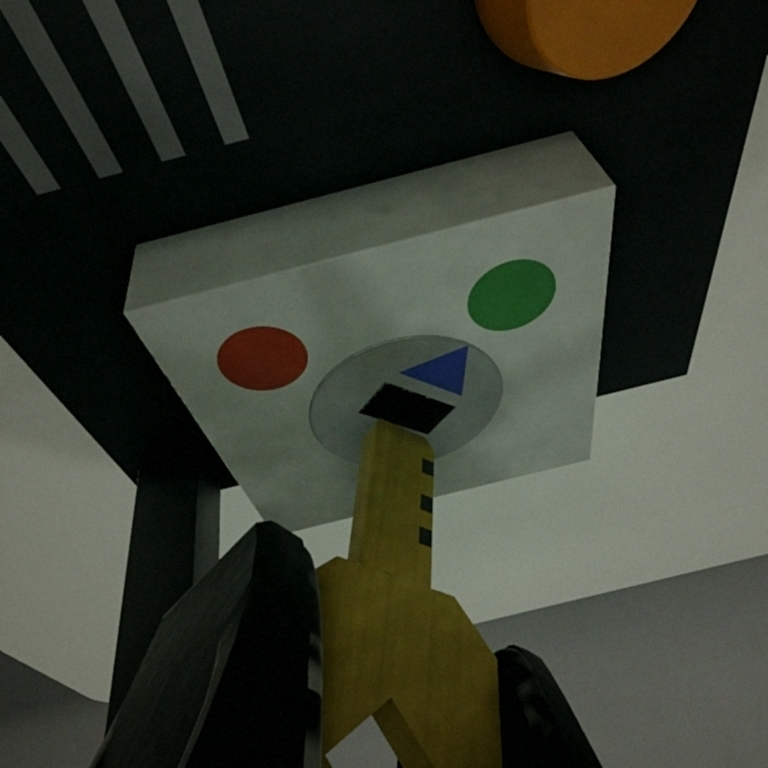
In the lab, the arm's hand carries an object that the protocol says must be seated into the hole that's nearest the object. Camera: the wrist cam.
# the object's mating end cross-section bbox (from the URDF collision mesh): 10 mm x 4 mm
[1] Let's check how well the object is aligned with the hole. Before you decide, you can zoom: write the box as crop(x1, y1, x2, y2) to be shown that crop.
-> crop(200, 330, 630, 760)
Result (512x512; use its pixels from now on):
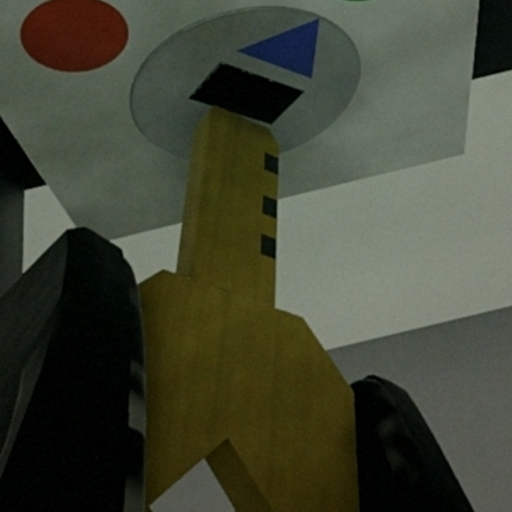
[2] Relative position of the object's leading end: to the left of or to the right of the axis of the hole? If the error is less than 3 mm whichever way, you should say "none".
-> none
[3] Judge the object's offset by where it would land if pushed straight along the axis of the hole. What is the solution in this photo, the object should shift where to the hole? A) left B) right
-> B
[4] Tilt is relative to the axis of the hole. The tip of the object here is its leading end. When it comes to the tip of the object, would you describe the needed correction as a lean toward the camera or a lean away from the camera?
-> Toward
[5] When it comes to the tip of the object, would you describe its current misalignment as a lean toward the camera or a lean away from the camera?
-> Away
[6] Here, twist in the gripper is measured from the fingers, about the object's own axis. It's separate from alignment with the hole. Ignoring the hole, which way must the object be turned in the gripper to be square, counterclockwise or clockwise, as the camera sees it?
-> It must be turned clockwise in the gripper.
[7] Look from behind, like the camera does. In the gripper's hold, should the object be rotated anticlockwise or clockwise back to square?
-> It should be rotated clockwise by 9.9 degrees.
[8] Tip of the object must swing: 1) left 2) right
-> 1
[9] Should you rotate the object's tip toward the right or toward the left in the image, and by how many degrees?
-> Toward the left, 12.9°
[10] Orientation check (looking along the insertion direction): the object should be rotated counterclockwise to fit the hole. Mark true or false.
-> False
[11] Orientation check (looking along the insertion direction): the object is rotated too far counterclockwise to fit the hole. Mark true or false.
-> True
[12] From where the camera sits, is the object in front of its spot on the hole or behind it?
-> in front
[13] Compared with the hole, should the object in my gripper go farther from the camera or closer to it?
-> It should go farther from the camera.
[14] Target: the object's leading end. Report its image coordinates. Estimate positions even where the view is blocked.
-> [238, 120]
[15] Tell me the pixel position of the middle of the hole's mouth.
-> [247, 94]
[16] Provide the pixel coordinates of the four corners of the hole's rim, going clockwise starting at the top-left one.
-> [221, 66], [297, 92], [270, 120], [195, 96]
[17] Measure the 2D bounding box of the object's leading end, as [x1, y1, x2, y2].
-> [200, 99, 275, 139]
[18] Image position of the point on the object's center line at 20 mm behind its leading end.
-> [227, 266]
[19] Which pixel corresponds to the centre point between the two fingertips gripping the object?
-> [184, 390]
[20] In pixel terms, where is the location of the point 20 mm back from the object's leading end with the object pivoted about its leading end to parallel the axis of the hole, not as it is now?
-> [271, 266]
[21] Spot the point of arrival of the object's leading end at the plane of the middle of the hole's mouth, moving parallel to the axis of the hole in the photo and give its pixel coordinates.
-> [232, 93]
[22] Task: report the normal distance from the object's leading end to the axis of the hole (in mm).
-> 2
